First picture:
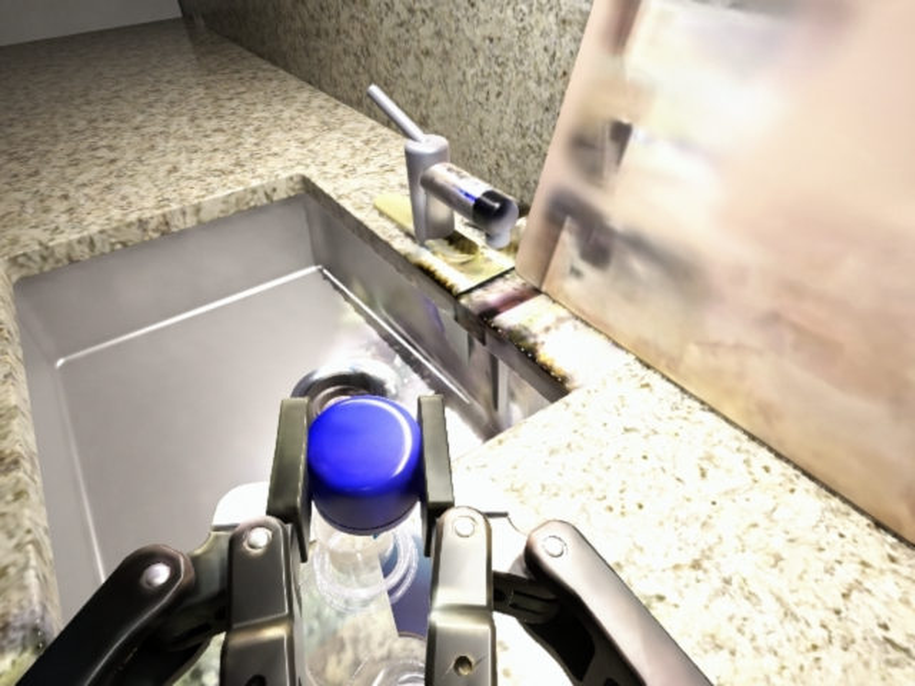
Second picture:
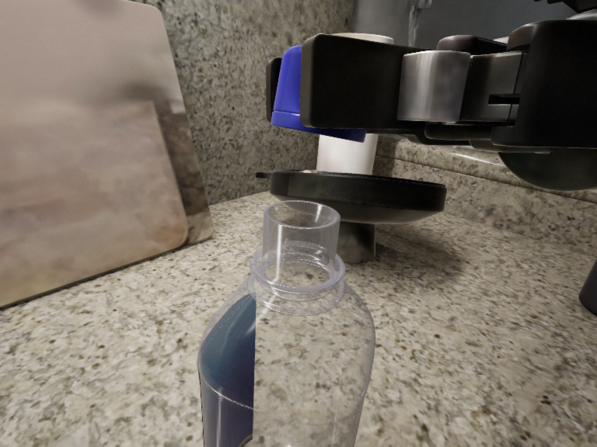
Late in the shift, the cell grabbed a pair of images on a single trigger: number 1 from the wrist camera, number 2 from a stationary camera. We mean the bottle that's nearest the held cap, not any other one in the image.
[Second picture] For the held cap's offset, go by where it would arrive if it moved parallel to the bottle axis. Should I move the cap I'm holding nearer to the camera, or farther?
I should move it nearer.
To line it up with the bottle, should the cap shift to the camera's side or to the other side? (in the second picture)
the camera's side
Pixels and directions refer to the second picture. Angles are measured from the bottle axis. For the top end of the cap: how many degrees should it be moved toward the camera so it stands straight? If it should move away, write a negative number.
+8.5°
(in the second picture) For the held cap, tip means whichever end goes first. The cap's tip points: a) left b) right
a
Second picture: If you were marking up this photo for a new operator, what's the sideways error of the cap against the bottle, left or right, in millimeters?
Right, 2.6 mm
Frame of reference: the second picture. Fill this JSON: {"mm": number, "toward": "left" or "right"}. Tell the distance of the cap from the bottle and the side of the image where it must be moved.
{"mm": 2.6, "toward": "left"}
